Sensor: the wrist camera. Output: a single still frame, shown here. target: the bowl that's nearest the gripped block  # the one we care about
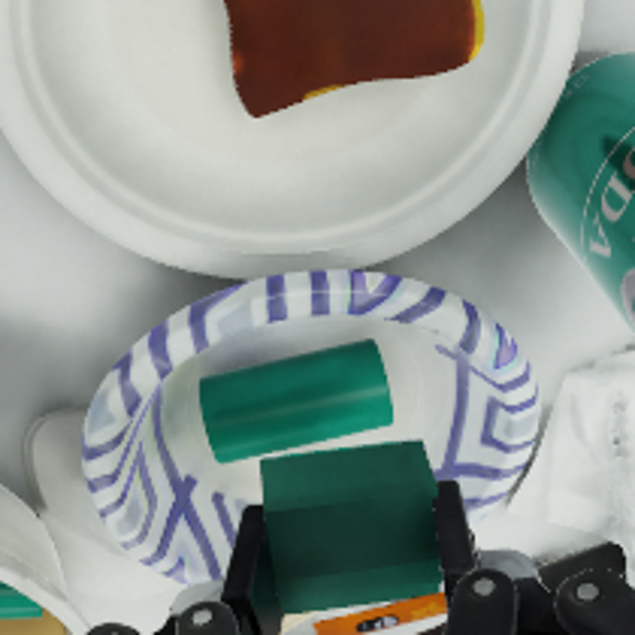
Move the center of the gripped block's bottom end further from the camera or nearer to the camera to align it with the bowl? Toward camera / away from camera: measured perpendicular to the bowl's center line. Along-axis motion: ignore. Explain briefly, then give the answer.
Leading end at [337, 468], bowl at [320, 476]
Gap along the axis ≈ 22.3 mm
Pushed straight in, it lands at [325, 412]
Its miss has a component of 62.3 px nearer to the camera
Scale that way ≈ 2.19 px/mm
Offset = 62.3 / 2.19 = 28.4 mm
=> further
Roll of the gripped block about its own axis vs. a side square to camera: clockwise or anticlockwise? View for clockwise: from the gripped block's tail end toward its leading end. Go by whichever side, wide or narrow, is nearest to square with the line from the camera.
clockwise
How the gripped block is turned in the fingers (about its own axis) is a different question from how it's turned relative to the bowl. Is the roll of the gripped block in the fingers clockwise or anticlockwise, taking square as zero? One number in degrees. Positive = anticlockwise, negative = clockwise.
-9
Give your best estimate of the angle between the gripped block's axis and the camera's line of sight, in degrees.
49°
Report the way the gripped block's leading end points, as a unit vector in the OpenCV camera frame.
[-0.14, -0.64, 0.75]
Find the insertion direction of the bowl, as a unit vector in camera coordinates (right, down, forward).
[-0.15, -0.65, 0.75]
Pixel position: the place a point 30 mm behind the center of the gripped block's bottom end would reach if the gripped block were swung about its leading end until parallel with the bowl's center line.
[357, 558]
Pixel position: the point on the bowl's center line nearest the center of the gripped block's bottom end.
[331, 531]
